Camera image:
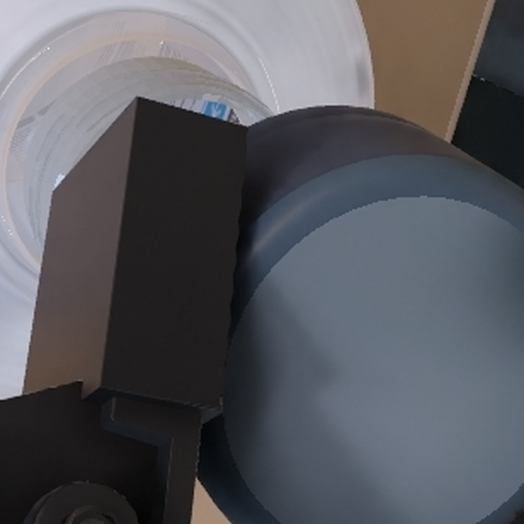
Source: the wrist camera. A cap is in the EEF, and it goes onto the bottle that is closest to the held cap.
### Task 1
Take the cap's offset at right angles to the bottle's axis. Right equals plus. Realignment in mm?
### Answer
-4 mm
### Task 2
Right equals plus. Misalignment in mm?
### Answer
4 mm
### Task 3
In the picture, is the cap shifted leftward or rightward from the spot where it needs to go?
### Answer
It's shifted rightward.
